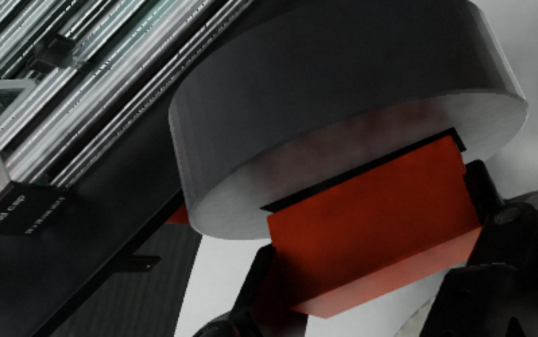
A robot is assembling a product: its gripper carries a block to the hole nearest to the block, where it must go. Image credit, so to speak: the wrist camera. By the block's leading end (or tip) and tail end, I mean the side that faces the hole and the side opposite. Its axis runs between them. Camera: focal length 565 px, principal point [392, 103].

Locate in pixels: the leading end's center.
[371, 189]
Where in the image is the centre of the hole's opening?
[368, 177]
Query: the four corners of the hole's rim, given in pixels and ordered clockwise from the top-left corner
[257, 208], [453, 126], [467, 150], [298, 219]
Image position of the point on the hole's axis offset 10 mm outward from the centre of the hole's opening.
[378, 207]
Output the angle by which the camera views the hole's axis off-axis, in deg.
75
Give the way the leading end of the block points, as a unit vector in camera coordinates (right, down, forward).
[-0.31, -0.80, 0.52]
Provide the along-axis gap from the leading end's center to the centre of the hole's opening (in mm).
4.4
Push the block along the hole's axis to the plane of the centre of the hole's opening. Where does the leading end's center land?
[366, 176]
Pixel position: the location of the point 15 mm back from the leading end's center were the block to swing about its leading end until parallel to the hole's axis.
[386, 236]
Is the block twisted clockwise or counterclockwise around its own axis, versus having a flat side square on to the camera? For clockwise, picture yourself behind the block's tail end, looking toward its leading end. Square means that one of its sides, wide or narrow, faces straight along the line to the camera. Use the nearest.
counterclockwise
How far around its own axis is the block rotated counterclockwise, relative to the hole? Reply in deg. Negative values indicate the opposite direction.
0
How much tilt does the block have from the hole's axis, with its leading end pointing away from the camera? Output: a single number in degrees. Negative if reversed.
9
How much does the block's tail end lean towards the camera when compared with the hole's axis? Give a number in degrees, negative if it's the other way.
9
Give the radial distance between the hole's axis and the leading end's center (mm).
2.3
